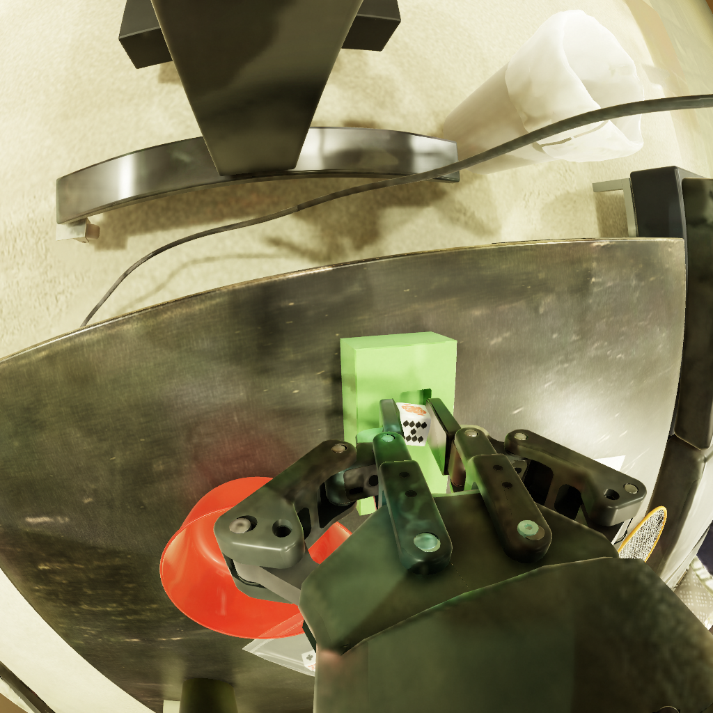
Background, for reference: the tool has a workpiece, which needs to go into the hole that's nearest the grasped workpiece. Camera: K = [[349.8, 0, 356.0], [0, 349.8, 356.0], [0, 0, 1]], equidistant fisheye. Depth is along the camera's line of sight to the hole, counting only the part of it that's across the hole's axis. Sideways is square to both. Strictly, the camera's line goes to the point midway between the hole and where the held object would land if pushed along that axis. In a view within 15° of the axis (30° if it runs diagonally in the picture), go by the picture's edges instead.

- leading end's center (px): (407, 417)
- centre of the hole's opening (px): (415, 406)
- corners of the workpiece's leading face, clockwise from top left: (395, 401), (425, 404), (419, 432), (389, 429)
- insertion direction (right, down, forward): [-0.27, -0.22, 0.94]
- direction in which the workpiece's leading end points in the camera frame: [-0.03, -0.27, 0.96]
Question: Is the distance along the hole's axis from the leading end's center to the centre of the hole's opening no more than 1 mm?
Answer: no
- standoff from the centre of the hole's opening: 5.4 mm
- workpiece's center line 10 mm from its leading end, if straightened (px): (415, 424)
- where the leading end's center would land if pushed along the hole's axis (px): (403, 413)
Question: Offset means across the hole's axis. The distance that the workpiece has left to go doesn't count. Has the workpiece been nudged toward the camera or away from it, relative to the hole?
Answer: Toward it
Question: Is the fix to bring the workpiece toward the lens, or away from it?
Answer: Away from the lens, 3.1 mm.
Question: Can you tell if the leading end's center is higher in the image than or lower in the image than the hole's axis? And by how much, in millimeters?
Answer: 6.7 mm lower
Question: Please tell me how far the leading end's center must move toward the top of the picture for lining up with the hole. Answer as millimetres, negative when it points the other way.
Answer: +6.7
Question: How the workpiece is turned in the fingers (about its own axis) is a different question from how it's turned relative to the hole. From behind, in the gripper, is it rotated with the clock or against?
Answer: with
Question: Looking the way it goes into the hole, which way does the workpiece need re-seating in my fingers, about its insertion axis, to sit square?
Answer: Counterclockwise
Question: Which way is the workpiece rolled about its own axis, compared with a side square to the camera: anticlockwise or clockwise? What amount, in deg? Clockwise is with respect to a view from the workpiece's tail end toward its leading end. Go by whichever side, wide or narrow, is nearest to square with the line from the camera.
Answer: 29.4° clockwise
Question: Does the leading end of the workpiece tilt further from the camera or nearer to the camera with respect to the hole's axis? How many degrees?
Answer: 8.6° further
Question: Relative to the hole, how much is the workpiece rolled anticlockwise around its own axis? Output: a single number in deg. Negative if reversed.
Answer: -9.5
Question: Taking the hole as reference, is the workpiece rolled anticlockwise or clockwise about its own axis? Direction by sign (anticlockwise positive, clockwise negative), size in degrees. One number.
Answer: -9.5
